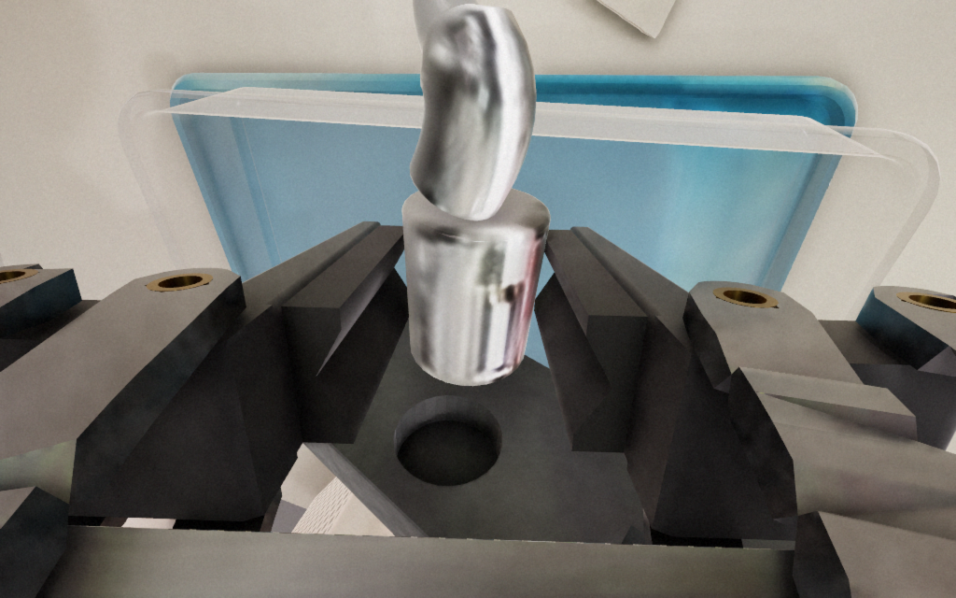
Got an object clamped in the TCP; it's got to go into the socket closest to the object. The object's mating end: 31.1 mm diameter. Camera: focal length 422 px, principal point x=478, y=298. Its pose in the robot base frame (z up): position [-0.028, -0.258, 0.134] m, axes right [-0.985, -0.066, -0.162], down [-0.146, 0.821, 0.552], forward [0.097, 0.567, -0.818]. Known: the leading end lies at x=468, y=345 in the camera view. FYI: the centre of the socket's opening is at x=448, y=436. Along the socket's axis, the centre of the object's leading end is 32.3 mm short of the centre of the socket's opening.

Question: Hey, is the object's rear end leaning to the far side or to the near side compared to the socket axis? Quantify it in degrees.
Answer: near side, 1 deg

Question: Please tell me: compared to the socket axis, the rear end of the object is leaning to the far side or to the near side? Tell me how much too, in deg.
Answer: near side, 1 deg

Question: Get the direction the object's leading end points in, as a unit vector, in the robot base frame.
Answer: [0.00, 1.00, -0.01]

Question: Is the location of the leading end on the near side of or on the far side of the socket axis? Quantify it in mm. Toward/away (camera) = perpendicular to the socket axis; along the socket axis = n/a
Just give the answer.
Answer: far side, 5.3 mm

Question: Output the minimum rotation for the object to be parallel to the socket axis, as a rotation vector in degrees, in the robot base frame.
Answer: [1, 0, 0]

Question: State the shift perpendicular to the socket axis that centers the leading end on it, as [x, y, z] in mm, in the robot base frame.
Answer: [3.2, 0.0, 5.9]

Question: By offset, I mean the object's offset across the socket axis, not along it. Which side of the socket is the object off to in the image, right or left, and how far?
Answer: Right, 4.1 mm

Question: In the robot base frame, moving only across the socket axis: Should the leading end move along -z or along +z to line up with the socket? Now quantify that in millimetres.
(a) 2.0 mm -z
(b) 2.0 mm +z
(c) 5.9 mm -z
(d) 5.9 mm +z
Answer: d

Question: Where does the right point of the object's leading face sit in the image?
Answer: x=524, y=347

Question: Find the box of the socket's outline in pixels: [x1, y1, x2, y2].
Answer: [393, 395, 502, 485]

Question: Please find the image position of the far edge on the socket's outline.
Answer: x=451, y=395

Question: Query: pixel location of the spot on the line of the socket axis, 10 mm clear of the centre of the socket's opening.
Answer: x=449, y=414
